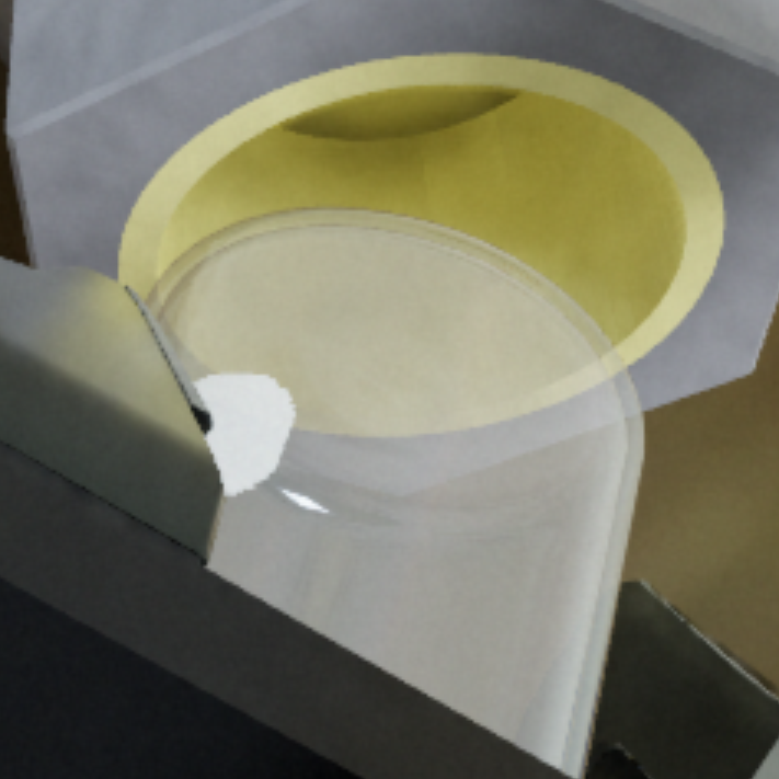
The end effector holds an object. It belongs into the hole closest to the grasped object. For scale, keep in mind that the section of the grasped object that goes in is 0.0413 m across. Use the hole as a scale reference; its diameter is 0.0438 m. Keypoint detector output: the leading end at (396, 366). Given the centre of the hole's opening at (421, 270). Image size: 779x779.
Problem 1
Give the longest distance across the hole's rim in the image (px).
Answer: 532 px

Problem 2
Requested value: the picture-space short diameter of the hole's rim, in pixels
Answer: 327 px

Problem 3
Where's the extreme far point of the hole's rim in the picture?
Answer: (438, 414)

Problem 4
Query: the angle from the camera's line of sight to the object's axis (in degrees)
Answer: 52°

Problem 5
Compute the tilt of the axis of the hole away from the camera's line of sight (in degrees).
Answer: 52°

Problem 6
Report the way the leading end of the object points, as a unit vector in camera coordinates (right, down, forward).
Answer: [0.27, -0.68, 0.68]

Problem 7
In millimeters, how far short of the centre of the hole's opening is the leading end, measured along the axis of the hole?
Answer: 7.5 mm

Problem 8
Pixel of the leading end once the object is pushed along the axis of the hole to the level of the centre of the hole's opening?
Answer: (387, 293)

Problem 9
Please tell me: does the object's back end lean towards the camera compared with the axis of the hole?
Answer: yes

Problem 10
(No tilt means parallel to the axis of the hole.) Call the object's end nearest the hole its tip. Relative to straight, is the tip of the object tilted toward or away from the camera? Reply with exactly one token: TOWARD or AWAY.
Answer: AWAY

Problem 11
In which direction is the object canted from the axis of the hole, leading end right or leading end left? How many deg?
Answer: right, 20°

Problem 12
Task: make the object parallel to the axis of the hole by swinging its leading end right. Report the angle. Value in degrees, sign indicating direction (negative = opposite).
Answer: -20

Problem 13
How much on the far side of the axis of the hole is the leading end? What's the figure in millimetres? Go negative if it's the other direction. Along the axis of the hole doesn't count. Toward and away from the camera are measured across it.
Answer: +2.6

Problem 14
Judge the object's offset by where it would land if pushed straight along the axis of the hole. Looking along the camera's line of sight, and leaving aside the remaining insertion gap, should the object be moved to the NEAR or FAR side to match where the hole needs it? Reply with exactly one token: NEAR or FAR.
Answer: NEAR

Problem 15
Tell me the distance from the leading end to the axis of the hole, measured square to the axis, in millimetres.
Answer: 4.0 mm
